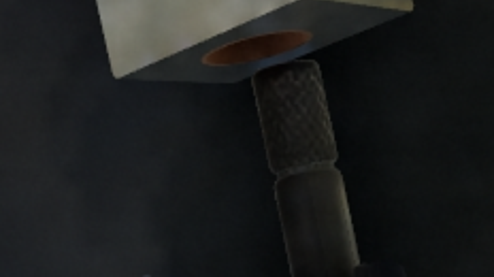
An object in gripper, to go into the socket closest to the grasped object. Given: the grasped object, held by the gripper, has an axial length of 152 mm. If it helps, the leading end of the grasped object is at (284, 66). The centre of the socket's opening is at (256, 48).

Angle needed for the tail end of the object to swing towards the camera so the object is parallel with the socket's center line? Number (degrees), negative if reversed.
4
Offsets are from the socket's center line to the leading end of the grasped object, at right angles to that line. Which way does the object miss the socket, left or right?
right
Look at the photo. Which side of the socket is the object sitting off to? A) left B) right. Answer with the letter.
B
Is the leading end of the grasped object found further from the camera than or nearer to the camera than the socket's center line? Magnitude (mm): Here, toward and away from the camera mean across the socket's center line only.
8.3 mm further
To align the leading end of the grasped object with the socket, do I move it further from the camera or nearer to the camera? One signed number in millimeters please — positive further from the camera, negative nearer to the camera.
-8.3
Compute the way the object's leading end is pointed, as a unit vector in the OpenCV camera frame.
[-0.20, -0.98, 0.07]
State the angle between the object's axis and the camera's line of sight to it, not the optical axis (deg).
81
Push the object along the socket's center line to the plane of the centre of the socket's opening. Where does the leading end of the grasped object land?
(281, 56)
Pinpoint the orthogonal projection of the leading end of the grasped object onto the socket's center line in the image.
(259, 58)
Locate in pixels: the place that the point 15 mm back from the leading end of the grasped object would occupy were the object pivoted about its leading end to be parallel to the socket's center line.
(309, 174)
